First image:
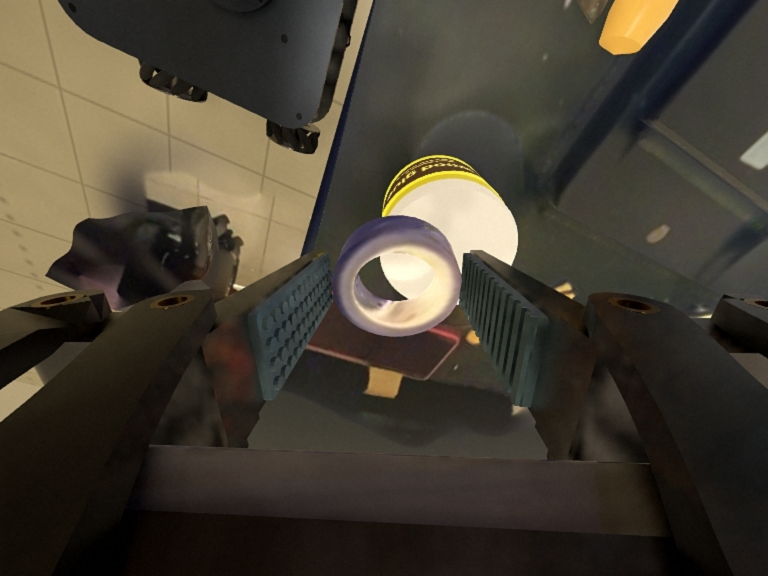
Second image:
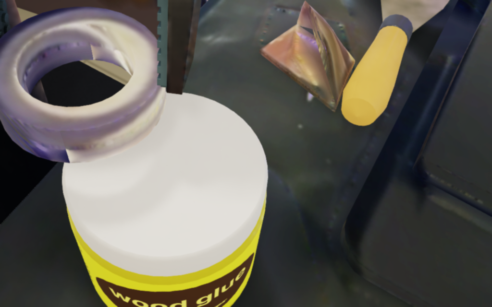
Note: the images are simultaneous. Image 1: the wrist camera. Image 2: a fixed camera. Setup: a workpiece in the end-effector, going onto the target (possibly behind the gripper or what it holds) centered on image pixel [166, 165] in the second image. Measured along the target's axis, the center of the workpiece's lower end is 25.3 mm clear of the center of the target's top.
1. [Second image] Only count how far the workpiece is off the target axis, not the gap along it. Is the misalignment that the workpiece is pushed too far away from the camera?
Yes

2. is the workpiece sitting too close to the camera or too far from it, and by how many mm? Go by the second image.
too far from the camera, 15 mm
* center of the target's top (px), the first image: (447, 255)
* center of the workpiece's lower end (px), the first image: (396, 270)
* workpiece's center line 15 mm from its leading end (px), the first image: (396, 288)
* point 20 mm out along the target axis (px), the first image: (453, 275)
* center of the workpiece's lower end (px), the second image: (85, 98)
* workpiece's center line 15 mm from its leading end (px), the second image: (78, 67)
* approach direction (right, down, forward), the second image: [-0.08, 0.57, 0.82]
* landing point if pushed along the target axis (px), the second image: (95, 142)
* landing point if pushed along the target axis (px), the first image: (396, 245)
